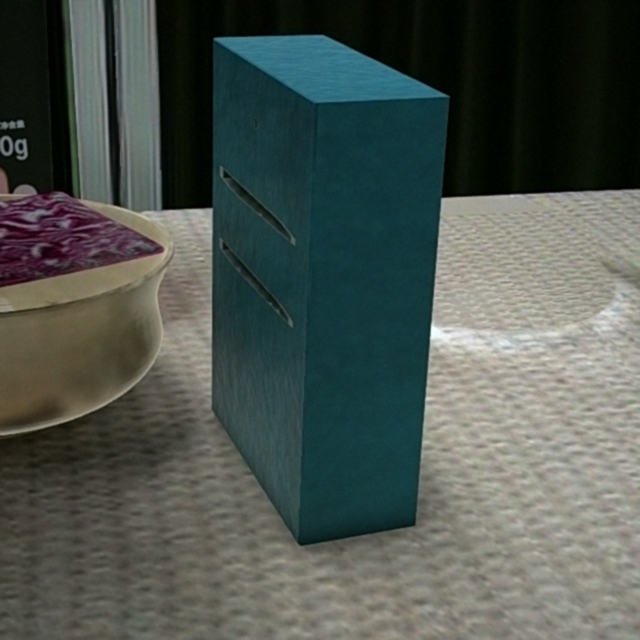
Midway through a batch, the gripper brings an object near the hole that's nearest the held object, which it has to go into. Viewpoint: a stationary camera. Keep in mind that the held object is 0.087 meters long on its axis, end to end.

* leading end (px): (111, 219)
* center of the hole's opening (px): (254, 204)
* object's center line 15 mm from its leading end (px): (58, 228)
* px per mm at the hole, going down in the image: 3.7
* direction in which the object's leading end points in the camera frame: [0.78, -0.21, 0.58]
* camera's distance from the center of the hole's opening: 33.7 cm
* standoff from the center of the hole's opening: 39.8 mm
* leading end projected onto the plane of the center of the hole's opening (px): (257, 208)
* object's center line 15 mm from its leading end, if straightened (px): (53, 223)

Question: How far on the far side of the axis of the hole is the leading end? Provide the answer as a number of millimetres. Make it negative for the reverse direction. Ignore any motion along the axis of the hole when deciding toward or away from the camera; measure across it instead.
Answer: -2.2

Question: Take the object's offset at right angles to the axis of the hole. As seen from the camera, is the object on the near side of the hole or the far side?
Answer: near

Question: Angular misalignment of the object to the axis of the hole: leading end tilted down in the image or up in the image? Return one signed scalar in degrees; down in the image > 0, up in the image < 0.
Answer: -5.4

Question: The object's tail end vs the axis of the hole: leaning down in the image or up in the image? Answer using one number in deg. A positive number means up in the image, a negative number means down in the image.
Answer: -5.4

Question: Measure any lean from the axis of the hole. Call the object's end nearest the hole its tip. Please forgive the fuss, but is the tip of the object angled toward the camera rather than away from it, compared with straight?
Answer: No
